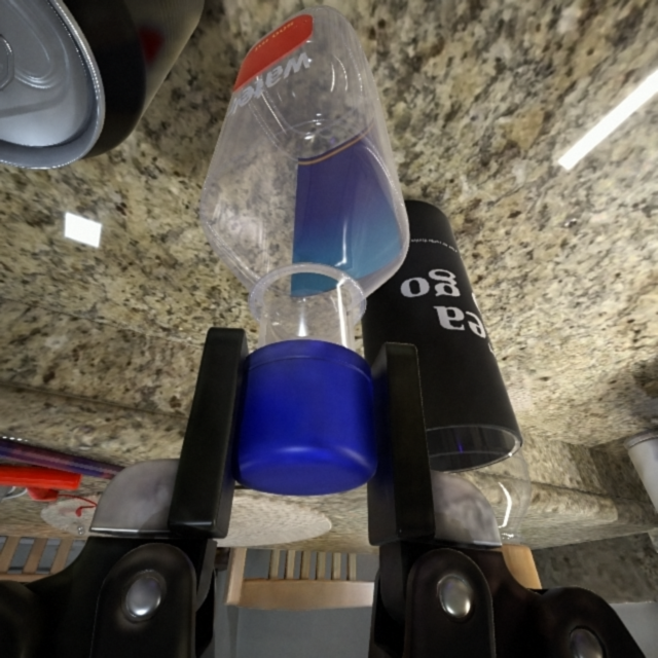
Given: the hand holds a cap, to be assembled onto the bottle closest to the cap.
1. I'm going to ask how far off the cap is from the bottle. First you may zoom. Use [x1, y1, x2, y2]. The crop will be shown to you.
[160, 260, 440, 540]
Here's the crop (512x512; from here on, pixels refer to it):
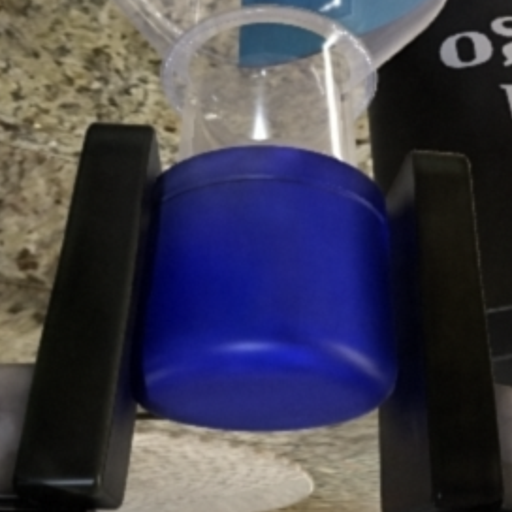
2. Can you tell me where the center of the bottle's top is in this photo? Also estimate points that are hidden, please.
(267, 192)
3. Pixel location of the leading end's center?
(265, 213)
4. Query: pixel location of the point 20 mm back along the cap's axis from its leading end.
(261, 371)
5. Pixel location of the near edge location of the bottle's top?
(268, 137)
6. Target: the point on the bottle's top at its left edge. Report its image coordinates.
(173, 191)
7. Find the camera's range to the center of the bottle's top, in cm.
9.6 cm
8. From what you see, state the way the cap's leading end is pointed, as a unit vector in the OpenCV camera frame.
[-0.01, -0.80, 0.60]
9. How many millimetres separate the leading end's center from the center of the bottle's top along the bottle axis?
6 mm
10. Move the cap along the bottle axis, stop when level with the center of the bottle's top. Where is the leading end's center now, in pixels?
(266, 174)
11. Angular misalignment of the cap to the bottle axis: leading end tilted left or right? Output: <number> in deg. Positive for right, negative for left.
0
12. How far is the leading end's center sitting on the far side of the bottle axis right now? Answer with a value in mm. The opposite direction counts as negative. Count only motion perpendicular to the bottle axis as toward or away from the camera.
-4
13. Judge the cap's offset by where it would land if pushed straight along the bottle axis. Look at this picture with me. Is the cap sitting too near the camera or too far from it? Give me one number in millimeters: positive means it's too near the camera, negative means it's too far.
+4 mm
